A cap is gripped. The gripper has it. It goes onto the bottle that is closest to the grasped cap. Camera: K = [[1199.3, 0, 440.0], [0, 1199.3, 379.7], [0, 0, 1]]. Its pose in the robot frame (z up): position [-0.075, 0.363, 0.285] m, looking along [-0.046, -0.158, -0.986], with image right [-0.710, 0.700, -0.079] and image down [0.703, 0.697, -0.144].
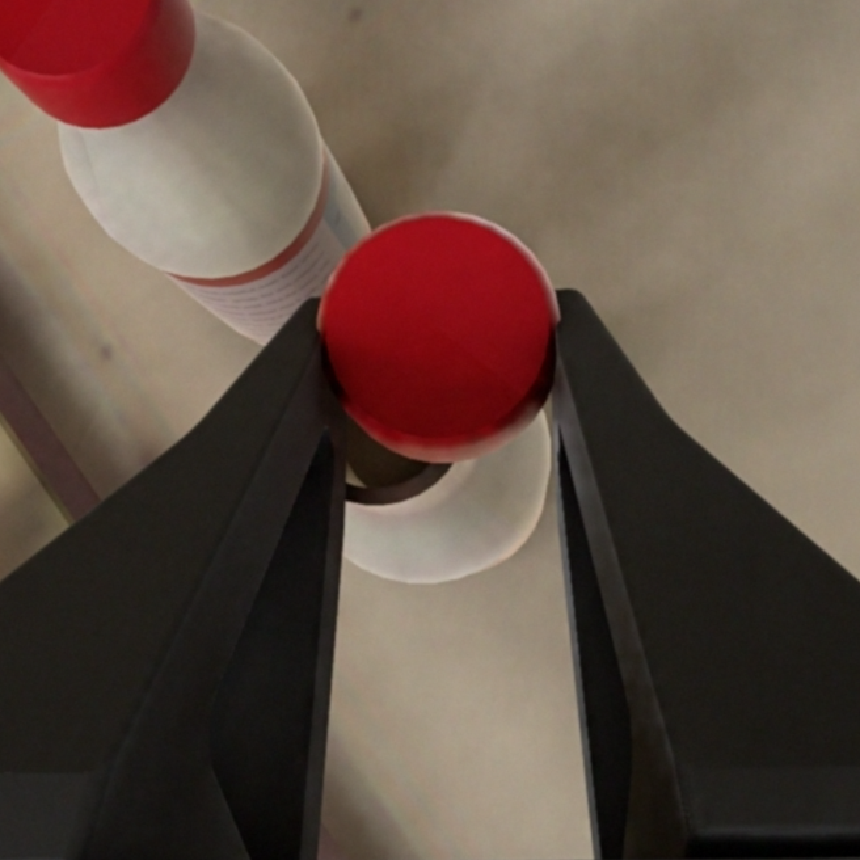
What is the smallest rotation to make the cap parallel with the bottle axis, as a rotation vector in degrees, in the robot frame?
[1, 0, 0]
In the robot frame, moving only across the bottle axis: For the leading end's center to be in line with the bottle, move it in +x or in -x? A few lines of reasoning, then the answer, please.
Move right ≈ -8.1 mm, along [-0.71, 0.70, 0.00]
Move down in the image ≈ 6.5 mm, along [0.70, 0.71, 0.00]
x: -8.1 × -0.71 + 6.5 × 0.7 = 10.3 mm
So: +x
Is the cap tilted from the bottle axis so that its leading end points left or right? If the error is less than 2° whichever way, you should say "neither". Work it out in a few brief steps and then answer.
Leading end at [445, 350]
10 mm back along its center line: [439, 334]
If it were straight, that would be at [437, 333]
The difference has a component of 1.6 px right
At about 9.71 px/mm, that's 1.6 / 9.71 = 0.2 mm
Its tail end leans asin(0.2 / 10) = 1° that way, so its leading end points left
So: neither
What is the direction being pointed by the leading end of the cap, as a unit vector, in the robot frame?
[0.01, -0.02, -1.00]
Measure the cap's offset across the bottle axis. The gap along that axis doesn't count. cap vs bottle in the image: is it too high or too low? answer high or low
high
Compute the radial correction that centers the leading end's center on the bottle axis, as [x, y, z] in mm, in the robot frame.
[10.3, -1.1, 0.0]
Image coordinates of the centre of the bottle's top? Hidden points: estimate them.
[376, 412]
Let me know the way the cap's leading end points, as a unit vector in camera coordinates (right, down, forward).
[0.06, 0.14, 0.99]
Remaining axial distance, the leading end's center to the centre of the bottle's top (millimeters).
Unclear when looking along the axis: roughly 1 to 15 mm. A side view would help.
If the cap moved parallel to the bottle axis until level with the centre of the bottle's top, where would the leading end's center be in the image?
[447, 355]
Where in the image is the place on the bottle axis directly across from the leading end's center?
[372, 408]
